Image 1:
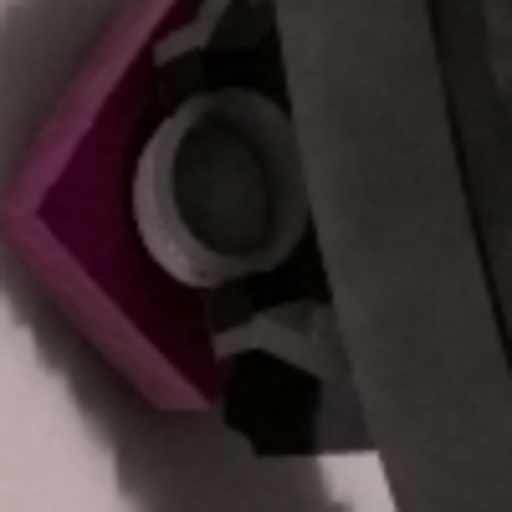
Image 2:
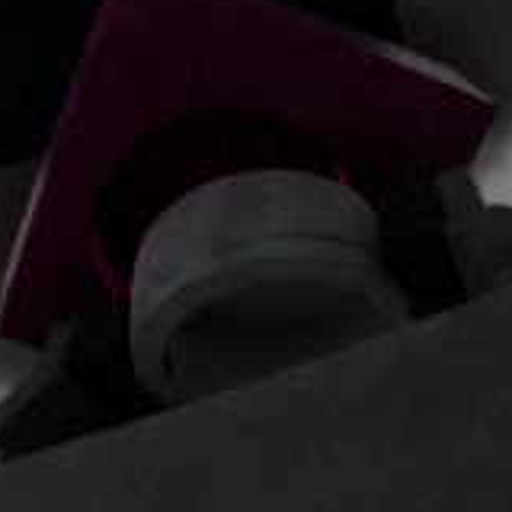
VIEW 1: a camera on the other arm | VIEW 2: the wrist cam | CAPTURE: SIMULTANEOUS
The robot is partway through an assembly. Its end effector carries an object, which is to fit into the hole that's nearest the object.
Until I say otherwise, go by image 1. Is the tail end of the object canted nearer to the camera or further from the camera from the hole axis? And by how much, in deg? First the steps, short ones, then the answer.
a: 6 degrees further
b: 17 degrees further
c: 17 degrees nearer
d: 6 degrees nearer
Leading end at (205, 200)
10 mm back along its center line: (220, 190)
If it were straight, that would be at (232, 196)
The difference has a component of 9.2 px nearer to the camera
At about 3.16 px/mm, that's 9.2 / 3.16 = 2.9 mm
Its tail end leans asin(2.9 / 10) = 17° that way, so its leading end points further from the camera
Answer: c

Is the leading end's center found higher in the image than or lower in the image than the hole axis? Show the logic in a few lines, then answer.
Leading end at (205, 200), hole at (189, 185)
Gap along the axis ≈ 7.6 mm
Pushed straight in, it lands at (185, 203)
Its miss has a component of 18.0 px toward the bottom of the picture
Scale that way ≈ 4.58 px/mm
Offset = 18.0 / 4.58 = 3.9 mm
Answer: Lower

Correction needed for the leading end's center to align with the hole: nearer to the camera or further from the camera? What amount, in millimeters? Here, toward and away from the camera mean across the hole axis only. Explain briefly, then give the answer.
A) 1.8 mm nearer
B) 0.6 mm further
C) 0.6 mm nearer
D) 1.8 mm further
Image 1: leading end at (205, 200), hole at (189, 185)
Image 2: leading end at (260, 255), hole at (226, 235)
Let g be the gap along the axis, d the offset away from image 1's camera, and s the offset downward in image 1
s ≈ 3.9 mm
In image 1 it looks 3.4 mm out along the axis: 0.64 g + 0.77 d - 0.01 s = 3.4
In image 2 it looks 4.4 mm out along the axis: 0.46 g - 0.87 d - 0.18 s = 4.4
Solving: g = 7.6 mm, d = -1.8 mm
Answer: D

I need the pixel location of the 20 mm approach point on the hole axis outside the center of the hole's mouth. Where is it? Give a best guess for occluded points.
(243, 176)

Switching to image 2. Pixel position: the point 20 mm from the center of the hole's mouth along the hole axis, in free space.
(243, 298)

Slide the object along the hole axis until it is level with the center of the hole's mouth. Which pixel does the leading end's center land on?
(253, 233)
